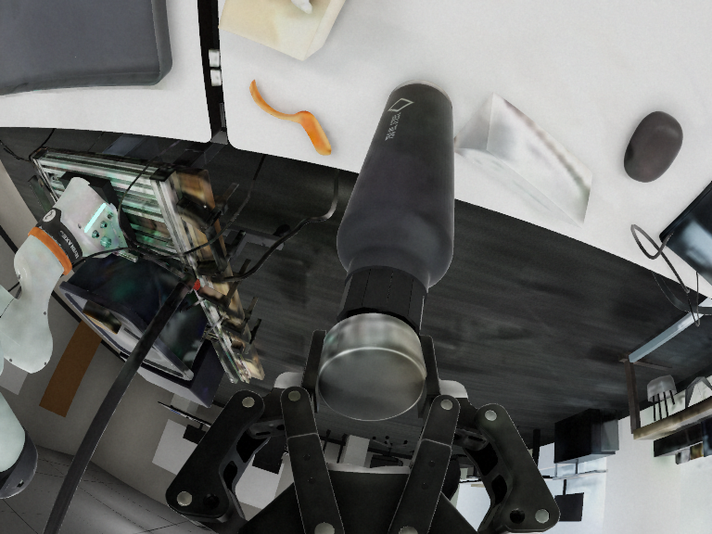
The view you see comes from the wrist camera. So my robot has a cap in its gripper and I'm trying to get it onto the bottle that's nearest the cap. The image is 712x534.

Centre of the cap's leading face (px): (371, 354)
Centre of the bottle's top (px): (377, 328)
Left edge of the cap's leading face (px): (321, 348)
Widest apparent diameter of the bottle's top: 85 px
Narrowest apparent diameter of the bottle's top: 40 px
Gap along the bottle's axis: 14.0 mm
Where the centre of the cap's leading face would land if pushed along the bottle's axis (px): (376, 330)
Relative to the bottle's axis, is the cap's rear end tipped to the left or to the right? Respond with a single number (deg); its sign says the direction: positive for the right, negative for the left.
9
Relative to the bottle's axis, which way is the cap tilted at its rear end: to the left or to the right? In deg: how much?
Right, 9°
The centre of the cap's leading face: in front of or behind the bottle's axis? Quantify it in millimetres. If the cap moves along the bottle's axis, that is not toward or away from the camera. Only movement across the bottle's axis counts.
Behind, 2.2 mm
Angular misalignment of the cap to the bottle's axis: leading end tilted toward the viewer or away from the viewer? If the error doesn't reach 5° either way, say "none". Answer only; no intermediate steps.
Away
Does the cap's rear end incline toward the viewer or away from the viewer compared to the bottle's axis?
Toward
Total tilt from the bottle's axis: 30°
